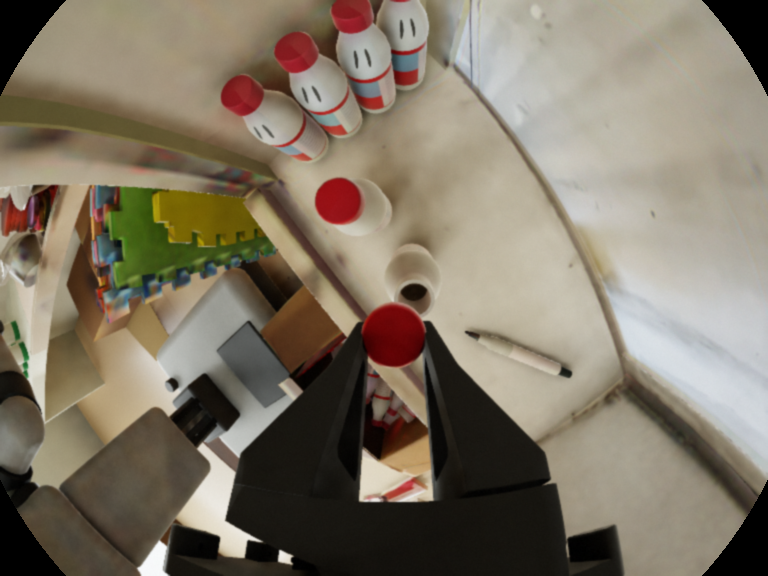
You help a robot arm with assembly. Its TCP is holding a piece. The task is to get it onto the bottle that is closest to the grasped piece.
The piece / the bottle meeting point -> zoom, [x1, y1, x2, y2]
[330, 250, 480, 400]
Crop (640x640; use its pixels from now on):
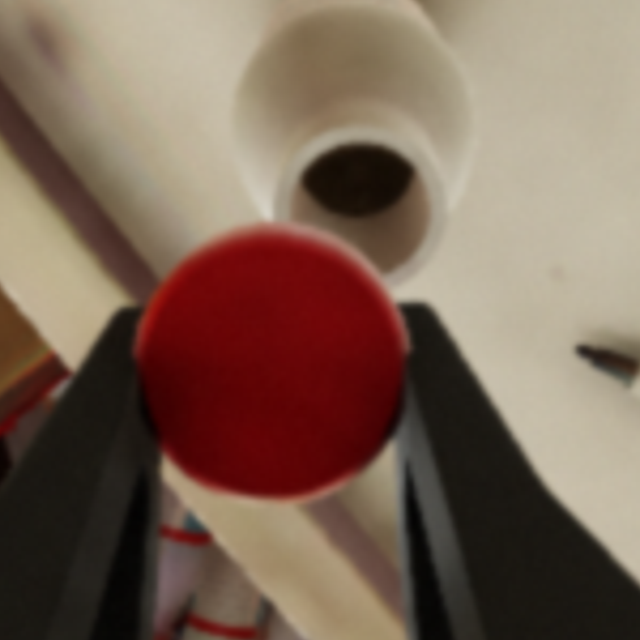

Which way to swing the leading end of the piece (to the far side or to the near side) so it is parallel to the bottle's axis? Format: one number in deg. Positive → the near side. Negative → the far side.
12.7

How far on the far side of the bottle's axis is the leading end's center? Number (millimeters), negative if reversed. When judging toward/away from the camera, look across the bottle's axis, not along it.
5.7

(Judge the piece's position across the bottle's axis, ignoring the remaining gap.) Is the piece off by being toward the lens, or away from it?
Away from the lens, 5.7 mm.

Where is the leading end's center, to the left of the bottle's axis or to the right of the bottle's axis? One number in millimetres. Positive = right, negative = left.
-8.6

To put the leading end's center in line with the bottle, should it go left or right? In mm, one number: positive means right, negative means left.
8.6

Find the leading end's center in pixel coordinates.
(274, 349)

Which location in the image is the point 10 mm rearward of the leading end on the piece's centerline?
(272, 365)

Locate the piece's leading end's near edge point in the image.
(279, 220)

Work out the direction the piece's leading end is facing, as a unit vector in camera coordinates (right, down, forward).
[0.05, 0.01, 1.00]

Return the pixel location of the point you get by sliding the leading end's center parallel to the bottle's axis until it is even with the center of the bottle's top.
(287, 254)

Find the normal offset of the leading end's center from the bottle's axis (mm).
10.3 mm
